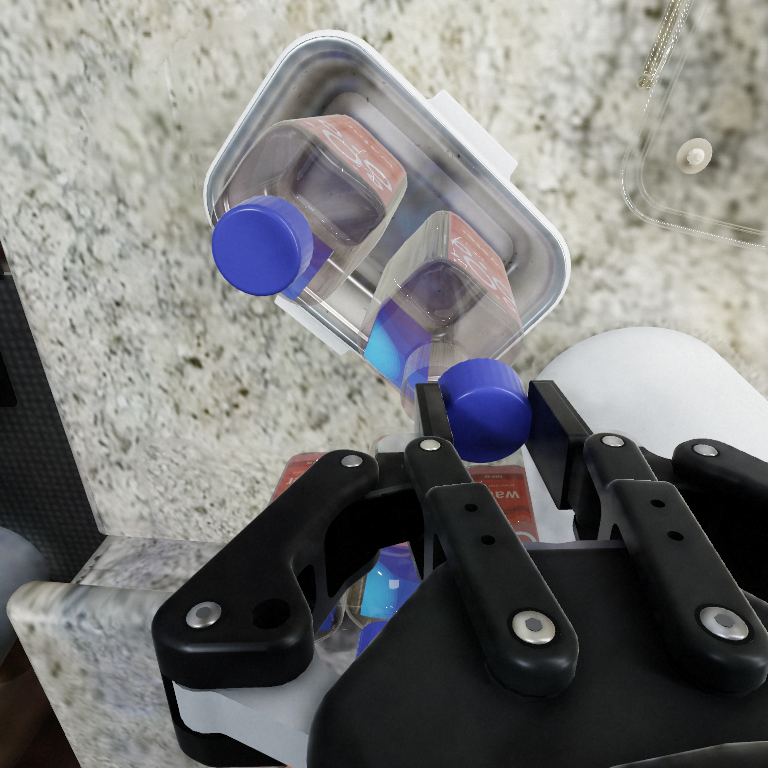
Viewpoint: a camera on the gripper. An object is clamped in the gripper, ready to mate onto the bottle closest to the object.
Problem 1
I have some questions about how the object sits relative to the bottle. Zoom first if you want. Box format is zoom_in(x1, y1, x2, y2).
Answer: zoom_in(350, 230, 590, 470)
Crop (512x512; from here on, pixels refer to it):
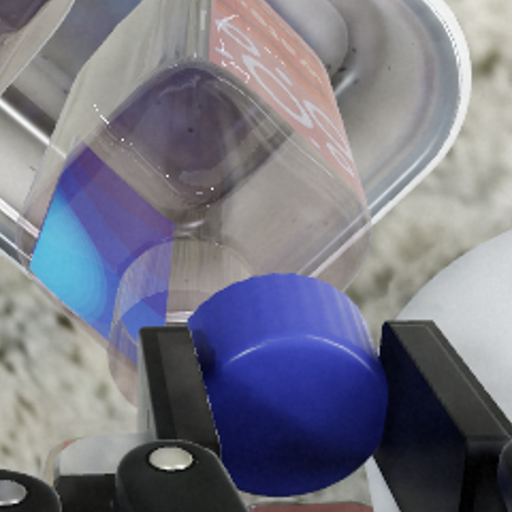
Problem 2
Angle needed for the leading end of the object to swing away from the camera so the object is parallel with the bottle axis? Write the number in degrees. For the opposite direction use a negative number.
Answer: +5.5
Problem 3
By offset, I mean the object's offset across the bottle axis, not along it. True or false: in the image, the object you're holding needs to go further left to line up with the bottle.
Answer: True
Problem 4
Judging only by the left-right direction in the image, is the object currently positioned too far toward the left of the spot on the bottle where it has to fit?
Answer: No
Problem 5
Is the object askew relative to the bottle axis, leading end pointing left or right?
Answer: left
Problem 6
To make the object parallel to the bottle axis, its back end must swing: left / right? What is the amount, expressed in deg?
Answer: 6.9° left
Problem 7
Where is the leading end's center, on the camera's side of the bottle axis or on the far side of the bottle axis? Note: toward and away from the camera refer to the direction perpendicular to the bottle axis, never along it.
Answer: camera's side
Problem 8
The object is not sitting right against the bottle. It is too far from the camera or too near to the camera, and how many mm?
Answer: Too near to the camera, by 5 mm.
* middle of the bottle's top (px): (182, 357)
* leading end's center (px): (271, 358)
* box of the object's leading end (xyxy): [173, 273, 370, 437]
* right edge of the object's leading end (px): (371, 351)
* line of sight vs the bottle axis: 28.7°
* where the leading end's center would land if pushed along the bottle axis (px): (269, 328)
